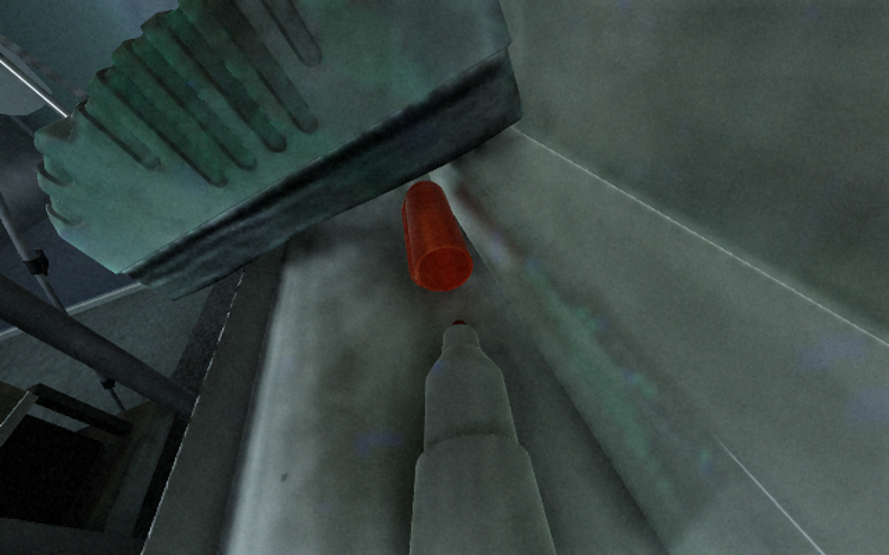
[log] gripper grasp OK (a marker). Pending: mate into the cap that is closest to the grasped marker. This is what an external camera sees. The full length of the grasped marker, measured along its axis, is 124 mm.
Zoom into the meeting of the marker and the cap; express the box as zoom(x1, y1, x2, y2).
zoom(320, 210, 610, 500)
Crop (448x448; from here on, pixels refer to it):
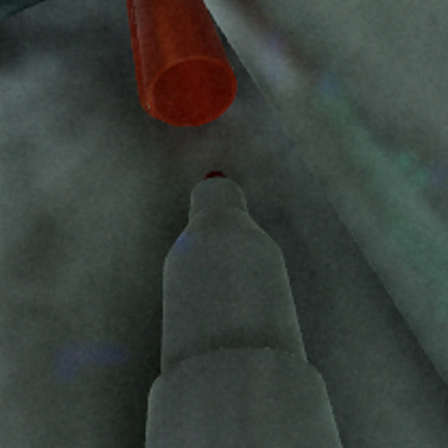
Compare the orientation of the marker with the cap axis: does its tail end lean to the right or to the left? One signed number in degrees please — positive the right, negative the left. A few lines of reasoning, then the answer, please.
Leading end at (214, 175)
30 mm back along its center line: (235, 394)
If it were straight, that would be at (277, 408)
The difference has a component of 35.4 px to the left
At about 10.66 px/mm, that's 35.4 / 10.66 = 3.3 mm
Its tail end leans asin(3.3 / 30) = 6° that way, so its leading end points to the right
Final answer: -6
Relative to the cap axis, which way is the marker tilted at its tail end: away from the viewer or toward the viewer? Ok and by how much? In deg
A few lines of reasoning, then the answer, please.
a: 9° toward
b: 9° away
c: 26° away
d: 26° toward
If it were straight, the marker would be seen about 50° from end-on
It's seen about 41° from end-on
Its tail end leans 50 - 41 = 9° toward the viewer, so its leading end points away from the viewer
Final answer: a
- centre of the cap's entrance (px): (192, 93)
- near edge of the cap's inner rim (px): (183, 61)
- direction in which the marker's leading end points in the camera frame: [-0.03, -0.54, 0.84]
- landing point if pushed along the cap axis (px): (193, 94)
